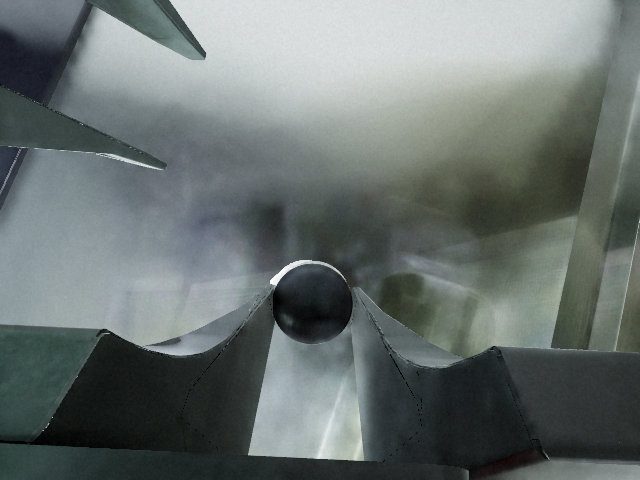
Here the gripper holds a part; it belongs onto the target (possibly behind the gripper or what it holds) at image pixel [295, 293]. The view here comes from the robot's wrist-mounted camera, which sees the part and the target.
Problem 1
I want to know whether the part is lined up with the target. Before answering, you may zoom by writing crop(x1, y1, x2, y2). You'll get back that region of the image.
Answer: crop(250, 210, 440, 400)
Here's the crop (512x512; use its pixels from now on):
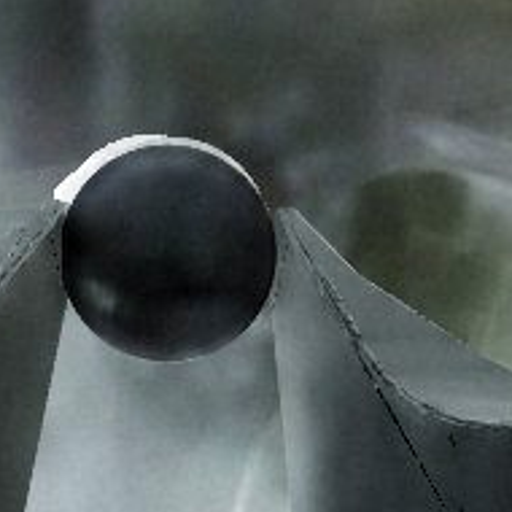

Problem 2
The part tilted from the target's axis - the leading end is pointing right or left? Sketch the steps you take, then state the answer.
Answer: Leading end at (171, 235)
10 mm back along its center line: (169, 245)
If it were straight, that would be at (162, 236)
The difference has a component of 7.0 px right
At about 5.64 px/mm, that's 7.0 / 5.64 = 1.2 mm
Its tail end leans asin(1.2 / 10) = 7° that way, so its leading end points left
Answer: left

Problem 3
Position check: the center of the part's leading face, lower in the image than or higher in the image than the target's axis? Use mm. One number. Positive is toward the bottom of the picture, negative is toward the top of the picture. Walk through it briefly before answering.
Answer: Leading end at (171, 235), target at (123, 224)
Gap along the axis ≈ 5.9 mm
Pushed straight on, it lands at (175, 235)
Its miss has a component of 10.5 px toward the bottom of the picture
Scale that way ≈ 5.21 px/mm
Offset = 10.5 / 5.21 = 2.0 mm
Answer: 2.0

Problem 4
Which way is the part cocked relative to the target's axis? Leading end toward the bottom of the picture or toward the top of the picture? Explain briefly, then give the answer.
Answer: Leading end at (171, 235)
10 mm back along its center line: (169, 245)
If it were straight, that would be at (162, 236)
The difference has a component of 8.8 px toward the bottom of the picture
At about 5.81 px/mm, that's 8.8 / 5.81 = 1.5 mm
Its tail end leans asin(1.5 / 10) = 9° that way, so its leading end points toward the top of the picture
Answer: up

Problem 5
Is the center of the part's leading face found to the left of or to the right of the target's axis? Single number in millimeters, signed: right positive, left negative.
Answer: 10.4

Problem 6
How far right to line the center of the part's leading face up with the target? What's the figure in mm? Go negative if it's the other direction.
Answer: -10.4

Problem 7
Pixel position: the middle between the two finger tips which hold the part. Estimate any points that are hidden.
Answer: (171, 195)

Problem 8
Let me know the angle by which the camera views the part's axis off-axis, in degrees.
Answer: 10

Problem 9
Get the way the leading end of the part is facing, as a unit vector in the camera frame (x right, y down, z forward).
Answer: [0.01, 0.02, 1.00]

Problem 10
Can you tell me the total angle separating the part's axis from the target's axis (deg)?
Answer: 11
